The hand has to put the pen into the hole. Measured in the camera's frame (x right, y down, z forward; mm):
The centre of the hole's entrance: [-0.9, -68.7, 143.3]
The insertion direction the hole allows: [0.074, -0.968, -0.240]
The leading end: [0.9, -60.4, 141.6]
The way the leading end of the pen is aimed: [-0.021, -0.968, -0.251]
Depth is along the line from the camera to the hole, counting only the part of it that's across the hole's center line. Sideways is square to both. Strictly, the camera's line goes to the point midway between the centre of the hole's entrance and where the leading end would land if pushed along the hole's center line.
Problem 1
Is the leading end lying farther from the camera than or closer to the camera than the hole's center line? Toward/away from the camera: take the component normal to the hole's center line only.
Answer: closer

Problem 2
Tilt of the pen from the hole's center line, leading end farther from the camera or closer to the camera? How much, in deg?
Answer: closer, 1°

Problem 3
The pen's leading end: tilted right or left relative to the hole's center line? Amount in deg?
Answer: left, 5°
